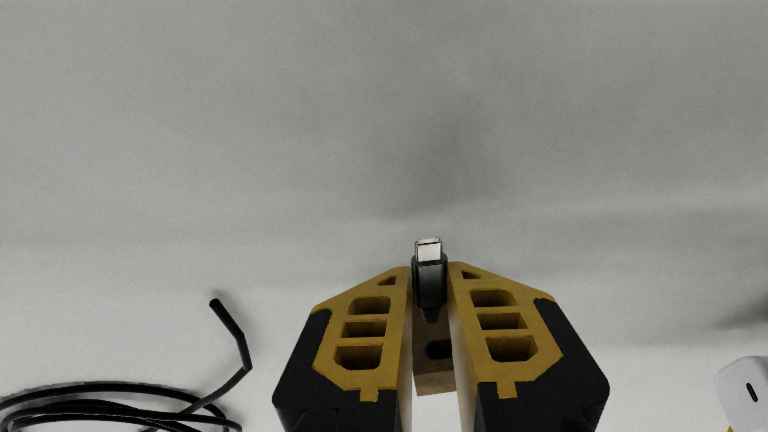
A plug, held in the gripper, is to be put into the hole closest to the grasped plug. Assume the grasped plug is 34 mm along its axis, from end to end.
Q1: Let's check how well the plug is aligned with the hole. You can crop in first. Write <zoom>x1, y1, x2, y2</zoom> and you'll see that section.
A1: <zoom>340, 220, 530, 410</zoom>
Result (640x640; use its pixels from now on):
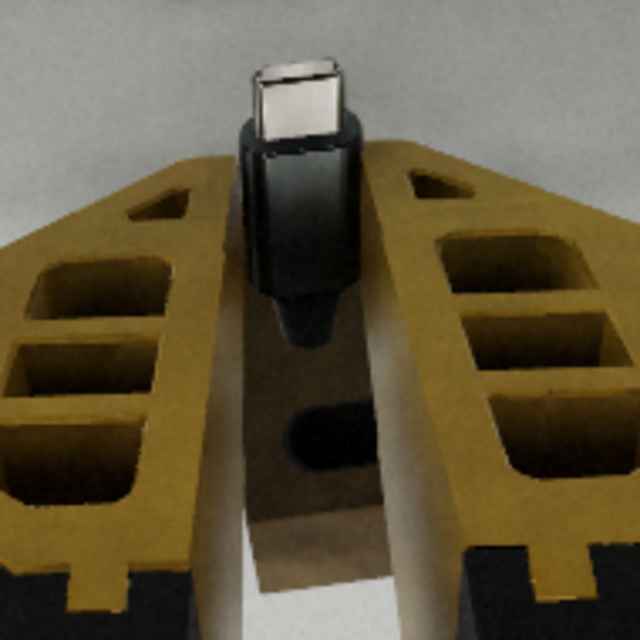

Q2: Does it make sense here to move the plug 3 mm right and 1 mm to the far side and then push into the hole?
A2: Not yet. Tilt the plug's rear end 15.9° to the near side, pivoting on its leading end. Then make that move, and guide it straight in.
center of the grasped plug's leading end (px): (308, 332)
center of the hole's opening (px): (344, 435)
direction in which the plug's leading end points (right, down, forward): [0.08, 0.80, 0.60]
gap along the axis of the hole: 28 mm
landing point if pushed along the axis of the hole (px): (318, 441)
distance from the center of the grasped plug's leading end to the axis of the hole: 3 mm
